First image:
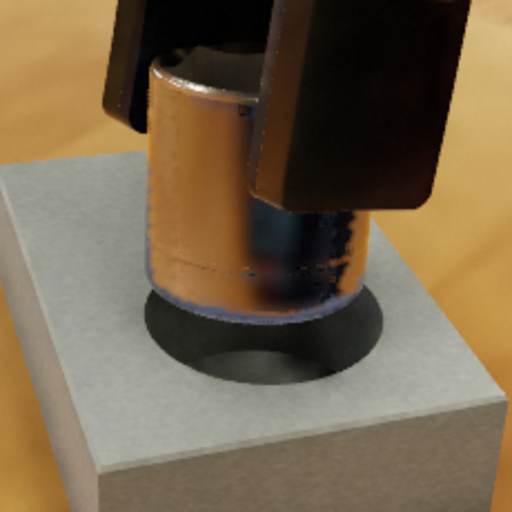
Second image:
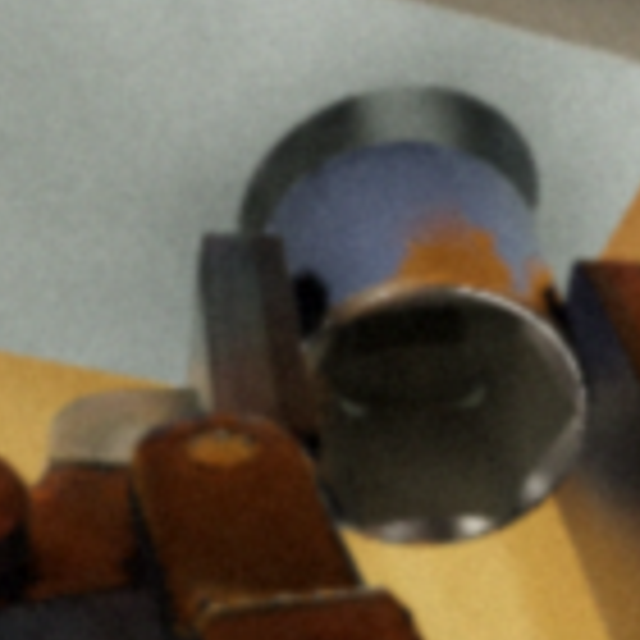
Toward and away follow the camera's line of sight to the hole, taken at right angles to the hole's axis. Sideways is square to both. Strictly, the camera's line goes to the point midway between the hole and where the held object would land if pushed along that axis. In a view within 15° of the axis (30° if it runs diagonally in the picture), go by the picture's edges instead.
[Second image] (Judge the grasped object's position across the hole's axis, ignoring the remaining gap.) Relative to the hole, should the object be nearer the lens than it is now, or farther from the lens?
Nearer
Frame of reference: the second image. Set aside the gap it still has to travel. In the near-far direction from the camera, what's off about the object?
It's too far from the camera.
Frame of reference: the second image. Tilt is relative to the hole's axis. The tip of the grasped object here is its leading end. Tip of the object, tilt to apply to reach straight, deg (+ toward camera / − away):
9.6°
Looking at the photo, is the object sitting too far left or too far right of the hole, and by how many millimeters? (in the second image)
Too far left, 0.8 mm
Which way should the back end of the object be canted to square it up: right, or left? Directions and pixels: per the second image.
It should be canted right.
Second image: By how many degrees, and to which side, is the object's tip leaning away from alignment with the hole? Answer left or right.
4.9 degrees, right
